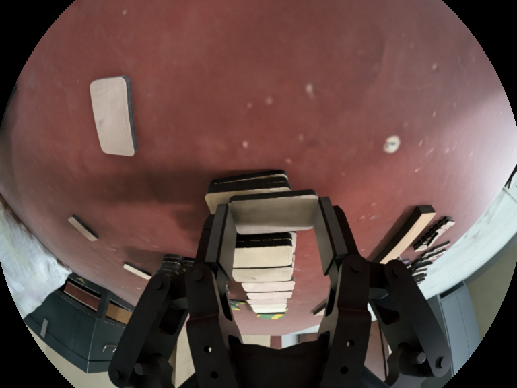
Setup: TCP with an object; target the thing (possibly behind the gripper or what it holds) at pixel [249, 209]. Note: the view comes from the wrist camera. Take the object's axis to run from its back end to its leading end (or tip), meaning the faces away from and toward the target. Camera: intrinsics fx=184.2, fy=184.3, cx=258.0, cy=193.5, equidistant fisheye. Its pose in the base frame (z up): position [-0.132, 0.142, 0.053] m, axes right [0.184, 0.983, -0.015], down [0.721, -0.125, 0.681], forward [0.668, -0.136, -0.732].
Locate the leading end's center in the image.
(273, 210)
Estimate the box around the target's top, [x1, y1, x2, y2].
[202, 186, 292, 226]
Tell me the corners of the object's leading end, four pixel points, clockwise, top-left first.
(227, 195), (317, 188), (312, 223), (238, 228)
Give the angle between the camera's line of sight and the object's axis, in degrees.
47°
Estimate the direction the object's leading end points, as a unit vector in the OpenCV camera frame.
[0.02, -0.66, 0.75]
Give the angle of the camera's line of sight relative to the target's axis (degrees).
48°
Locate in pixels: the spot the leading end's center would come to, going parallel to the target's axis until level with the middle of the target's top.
(273, 210)
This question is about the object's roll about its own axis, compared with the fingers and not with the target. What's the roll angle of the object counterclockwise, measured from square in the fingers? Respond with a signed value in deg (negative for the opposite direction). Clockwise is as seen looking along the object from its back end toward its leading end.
1
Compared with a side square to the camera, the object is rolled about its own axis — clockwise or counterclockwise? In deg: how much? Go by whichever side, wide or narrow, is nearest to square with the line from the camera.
counterclockwise, 2°
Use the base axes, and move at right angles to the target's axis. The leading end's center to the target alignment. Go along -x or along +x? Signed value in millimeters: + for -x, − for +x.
3
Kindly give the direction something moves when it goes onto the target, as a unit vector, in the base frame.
[0.00, 0.00, -1.00]
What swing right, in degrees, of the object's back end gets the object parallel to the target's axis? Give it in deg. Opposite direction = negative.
0
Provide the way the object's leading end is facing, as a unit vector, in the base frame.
[0.02, 0.00, -1.00]
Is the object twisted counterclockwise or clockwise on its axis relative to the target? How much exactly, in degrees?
0°
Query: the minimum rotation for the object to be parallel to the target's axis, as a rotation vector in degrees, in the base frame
[0, 1, 0]
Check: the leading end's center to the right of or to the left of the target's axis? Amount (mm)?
right, 14 mm
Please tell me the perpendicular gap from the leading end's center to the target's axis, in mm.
14 mm
